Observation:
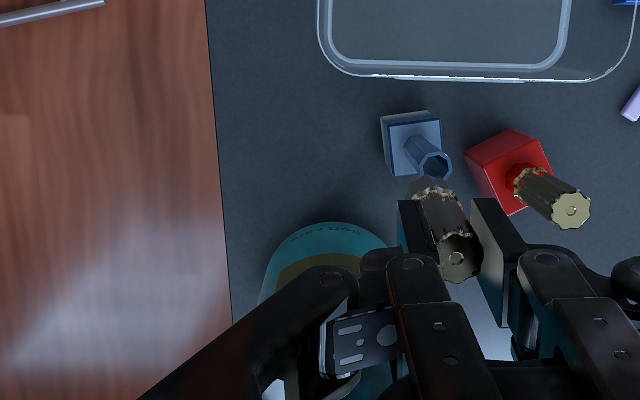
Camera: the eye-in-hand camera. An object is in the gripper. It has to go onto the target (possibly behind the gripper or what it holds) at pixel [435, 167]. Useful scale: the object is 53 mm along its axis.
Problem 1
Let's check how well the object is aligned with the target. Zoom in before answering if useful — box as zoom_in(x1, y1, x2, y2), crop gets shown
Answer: zoom_in(380, 140, 500, 260)
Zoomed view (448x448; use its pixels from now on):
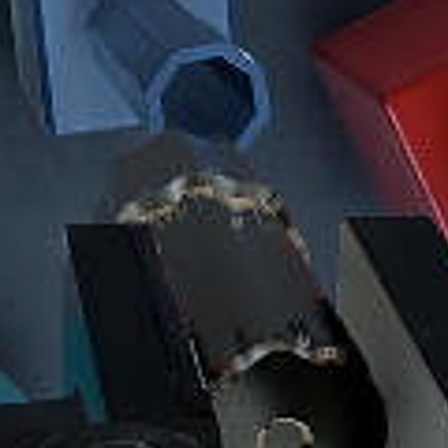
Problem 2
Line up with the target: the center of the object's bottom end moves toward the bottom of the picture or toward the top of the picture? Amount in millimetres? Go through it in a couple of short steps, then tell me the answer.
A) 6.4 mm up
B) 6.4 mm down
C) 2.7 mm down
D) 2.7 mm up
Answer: Leading end at [178, 212], target at [207, 104]
Gap along the axis ≈ 21.4 mm
Pushed straight on, it lands at [144, 163]
Its miss has a component of 59.6 px toward the bottom of the picture
Scale that way ≈ 9.26 px/mm
Offset = 59.6 / 9.26 = 6.4 mm
Answer: A
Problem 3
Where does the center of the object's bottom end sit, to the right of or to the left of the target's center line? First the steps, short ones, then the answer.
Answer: Leading end at [178, 212], target at [207, 104]
Gap along the axis ≈ 21.4 mm
Pushed straight on, it lands at [144, 163]
Its miss has a component of 60.3 px to the left
Scale that way ≈ 9.47 px/mm
Offset = 60.3 / 9.47 = 6.4 mm
Answer: left
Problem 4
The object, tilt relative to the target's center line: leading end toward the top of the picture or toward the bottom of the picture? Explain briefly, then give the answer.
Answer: Leading end at [178, 212]
50 mm back along its center line: [276, 425]
If it were straight, that would be at [292, 375]
The difference has a component of 50.5 px toward the bottom of the picture
At about 12.81 px/mm, that's 50.5 / 12.81 = 3.9 mm
Its rear end leans asin(3.9 / 50) = 4° that way, so its leading end points toward the top of the picture
Answer: up
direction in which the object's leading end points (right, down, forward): [0.03, -0.32, 0.95]
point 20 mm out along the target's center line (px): [245, 144]
